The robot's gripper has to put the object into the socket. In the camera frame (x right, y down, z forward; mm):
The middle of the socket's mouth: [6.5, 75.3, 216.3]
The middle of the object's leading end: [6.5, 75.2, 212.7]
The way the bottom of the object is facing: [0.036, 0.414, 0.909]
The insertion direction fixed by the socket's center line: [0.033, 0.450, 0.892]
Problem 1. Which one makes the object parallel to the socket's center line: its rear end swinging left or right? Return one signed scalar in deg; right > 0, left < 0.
0.2

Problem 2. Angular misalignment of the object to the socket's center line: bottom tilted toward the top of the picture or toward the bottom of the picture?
Up

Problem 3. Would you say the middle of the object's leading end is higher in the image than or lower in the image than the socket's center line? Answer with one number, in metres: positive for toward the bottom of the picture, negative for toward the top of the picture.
0.002
